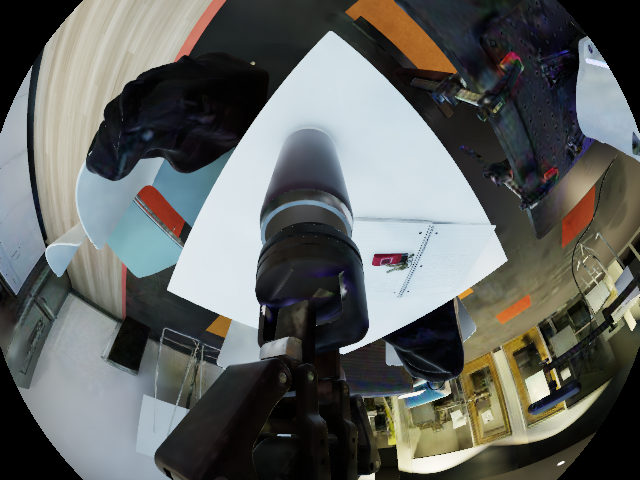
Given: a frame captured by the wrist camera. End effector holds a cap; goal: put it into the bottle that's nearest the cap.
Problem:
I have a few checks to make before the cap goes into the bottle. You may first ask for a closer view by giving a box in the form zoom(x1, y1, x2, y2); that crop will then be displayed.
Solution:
zoom(190, 120, 380, 310)
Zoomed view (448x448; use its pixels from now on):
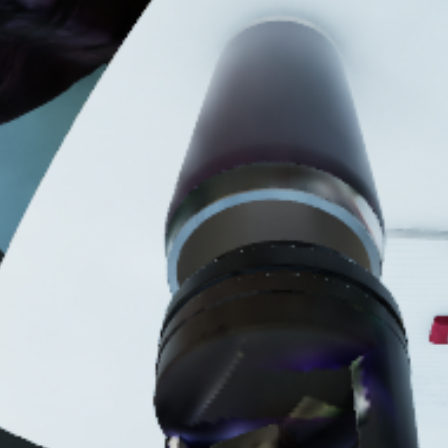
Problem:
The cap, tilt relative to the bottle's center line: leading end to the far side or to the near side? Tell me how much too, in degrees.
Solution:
3 degrees to the far side
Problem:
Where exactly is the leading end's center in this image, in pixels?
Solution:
[283, 328]
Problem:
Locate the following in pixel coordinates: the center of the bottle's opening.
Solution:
[273, 281]
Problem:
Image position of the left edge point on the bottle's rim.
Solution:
[176, 280]
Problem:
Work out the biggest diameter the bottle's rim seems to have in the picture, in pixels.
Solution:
195
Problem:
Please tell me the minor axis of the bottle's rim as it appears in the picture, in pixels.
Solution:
147
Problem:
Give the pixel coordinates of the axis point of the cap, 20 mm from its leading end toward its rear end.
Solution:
[283, 373]
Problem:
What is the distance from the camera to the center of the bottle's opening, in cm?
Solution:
19.5 cm
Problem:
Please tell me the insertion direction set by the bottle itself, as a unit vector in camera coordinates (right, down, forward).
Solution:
[-0.03, -0.67, 0.75]
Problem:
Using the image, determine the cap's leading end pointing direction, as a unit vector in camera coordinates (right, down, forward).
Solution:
[-0.03, -0.62, 0.78]
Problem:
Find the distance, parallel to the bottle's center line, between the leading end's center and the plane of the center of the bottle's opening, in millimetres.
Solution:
23 mm
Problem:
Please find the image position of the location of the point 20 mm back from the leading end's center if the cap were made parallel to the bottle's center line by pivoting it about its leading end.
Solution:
[283, 375]
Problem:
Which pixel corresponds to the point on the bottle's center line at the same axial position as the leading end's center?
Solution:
[272, 327]
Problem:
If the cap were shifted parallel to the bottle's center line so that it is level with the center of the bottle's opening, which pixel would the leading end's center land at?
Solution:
[283, 282]
